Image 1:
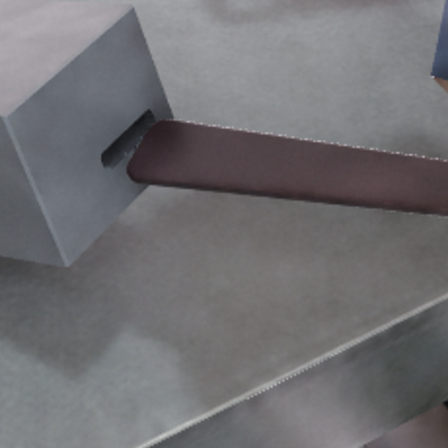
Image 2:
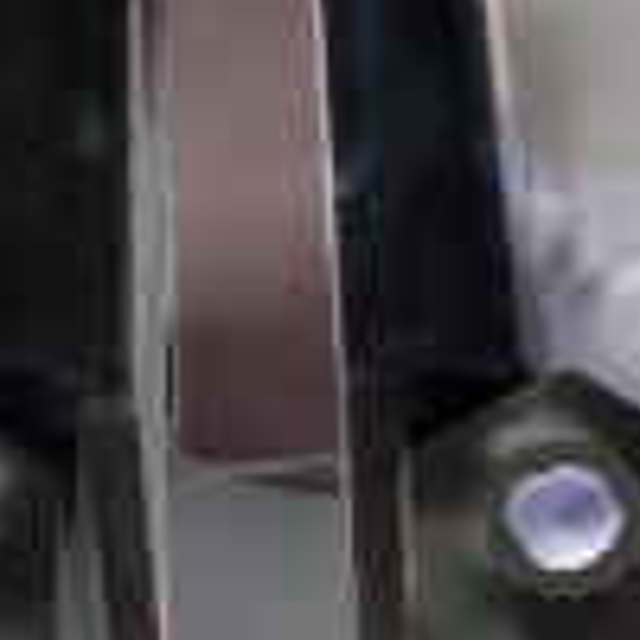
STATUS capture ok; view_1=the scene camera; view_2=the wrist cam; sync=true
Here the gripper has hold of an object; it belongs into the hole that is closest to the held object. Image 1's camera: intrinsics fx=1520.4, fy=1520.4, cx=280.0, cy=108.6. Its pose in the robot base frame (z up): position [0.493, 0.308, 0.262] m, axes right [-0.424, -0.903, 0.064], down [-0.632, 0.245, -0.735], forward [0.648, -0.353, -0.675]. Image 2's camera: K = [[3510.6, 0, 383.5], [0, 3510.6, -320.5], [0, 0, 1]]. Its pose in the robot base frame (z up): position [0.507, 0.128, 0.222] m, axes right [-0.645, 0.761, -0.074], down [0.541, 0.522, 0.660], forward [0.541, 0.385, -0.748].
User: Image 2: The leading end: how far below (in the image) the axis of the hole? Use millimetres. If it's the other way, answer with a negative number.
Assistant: 0

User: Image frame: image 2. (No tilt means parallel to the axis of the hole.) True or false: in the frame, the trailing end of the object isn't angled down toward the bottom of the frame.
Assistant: True

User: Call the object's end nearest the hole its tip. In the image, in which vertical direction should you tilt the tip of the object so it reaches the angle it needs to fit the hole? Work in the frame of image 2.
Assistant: Up

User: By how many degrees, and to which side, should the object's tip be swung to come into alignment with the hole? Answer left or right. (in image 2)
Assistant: 5 degrees, left

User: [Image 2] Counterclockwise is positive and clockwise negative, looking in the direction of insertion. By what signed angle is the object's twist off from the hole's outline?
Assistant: +12°

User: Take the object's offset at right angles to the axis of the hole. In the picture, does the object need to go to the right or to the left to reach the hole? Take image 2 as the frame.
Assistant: It needs to go to the left.

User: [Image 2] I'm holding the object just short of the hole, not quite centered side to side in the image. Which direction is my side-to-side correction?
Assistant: Leftward.

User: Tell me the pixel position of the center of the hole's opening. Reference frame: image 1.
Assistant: [128, 140]

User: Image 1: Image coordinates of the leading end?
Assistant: [139, 149]

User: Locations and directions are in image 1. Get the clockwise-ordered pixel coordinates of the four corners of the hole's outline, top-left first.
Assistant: [99, 155], [150, 106], [157, 125], [106, 174]

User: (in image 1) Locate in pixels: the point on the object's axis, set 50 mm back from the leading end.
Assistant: [409, 183]

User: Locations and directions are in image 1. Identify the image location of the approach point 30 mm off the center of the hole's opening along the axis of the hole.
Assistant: [270, 155]

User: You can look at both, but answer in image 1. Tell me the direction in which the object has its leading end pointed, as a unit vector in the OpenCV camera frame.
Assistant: [-0.88, -0.09, 0.47]

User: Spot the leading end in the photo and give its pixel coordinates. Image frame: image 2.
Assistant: [283, 445]

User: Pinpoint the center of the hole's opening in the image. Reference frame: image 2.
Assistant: [252, 456]

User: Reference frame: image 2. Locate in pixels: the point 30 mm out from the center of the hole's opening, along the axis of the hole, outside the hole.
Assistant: [271, 343]

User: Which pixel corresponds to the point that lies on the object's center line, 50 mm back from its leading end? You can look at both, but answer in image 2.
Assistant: [252, 147]

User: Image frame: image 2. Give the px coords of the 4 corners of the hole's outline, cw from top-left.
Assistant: [146, 412], [366, 443], [358, 500], [137, 469]

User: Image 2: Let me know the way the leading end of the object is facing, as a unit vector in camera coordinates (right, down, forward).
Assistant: [0.01, 0.51, 0.86]

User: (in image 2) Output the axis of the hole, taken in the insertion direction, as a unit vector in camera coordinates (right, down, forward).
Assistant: [-0.07, 0.43, 0.90]

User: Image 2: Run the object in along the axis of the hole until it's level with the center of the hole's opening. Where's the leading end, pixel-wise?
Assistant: [280, 457]

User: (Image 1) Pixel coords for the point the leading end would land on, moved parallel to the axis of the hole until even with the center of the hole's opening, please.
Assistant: [122, 147]

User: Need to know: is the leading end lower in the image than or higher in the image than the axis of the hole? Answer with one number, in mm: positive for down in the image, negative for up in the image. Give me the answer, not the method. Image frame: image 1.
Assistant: 1
